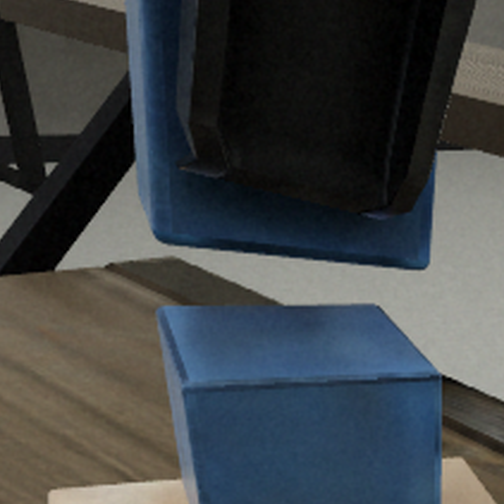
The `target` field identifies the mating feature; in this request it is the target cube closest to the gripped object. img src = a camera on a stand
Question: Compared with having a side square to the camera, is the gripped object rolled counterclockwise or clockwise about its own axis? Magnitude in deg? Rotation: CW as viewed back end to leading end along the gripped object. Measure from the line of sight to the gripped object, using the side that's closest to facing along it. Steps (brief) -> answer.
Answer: Across its leading end, its midline runs from (143, 221) to (403, 250)
Square to the camera, that would run from (144, 218) to (406, 253)
So it's rolled about 8° counterclockwise
Answer: Counterclockwise, 8 degrees

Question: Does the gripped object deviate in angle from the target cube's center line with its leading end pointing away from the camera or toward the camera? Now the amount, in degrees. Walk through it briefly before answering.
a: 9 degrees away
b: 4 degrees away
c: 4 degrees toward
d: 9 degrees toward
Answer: Leading end at (281, 236)
10 mm back along its center line: (281, 151)
If it were straight, that would be at (274, 151)
The difference has a component of 1.0 px away from the camera
At about 1.48 px/mm, that's 1.0 / 1.48 = 0.7 mm
Its back end leans asin(0.7 / 10) = 4° that way, so its leading end points toward the camera
Answer: c

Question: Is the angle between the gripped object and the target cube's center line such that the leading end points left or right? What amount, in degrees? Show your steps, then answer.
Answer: Leading end at (281, 236)
10 mm back along its center line: (281, 151)
If it were straight, that would be at (274, 151)
The difference has a component of 7.0 px right
At about 8.85 px/mm, that's 7.0 / 8.85 = 0.8 mm
Its back end leans asin(0.8 / 10) = 5° that way, so its leading end points left
Answer: Left, 5 degrees

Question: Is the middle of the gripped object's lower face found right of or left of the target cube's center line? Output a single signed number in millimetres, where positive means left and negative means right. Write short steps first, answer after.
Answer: Leading end at (281, 236), target cube at (295, 337)
Gap along the axis ≈ 11.2 mm
Pushed straight on, it lands at (288, 323)
Its miss has a component of 5.2 px left
Scale that way ≈ 8.15 px/mm
Offset = 5.2 / 8.15 = 0.6 mm
Answer: 0.6

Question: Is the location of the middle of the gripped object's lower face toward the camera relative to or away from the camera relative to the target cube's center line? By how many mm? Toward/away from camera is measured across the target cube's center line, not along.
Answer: Away, 5.7 mm

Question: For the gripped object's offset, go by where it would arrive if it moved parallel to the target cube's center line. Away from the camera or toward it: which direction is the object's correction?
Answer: Toward the camera.

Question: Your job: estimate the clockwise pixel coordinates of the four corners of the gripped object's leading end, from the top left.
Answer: (138, 201), (378, 230), (432, 274), (150, 245)

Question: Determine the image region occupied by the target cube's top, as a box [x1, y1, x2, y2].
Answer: [153, 301, 445, 385]

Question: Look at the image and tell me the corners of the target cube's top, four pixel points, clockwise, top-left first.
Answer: (153, 303), (382, 301), (445, 373), (179, 385)

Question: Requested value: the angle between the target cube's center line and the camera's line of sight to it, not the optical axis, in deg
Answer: 71 degrees

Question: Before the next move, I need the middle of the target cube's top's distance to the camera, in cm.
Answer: 13.7 cm

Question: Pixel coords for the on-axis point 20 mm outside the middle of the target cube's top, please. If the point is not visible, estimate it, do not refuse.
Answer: (281, 171)

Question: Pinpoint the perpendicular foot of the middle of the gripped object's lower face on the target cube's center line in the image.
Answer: (288, 248)
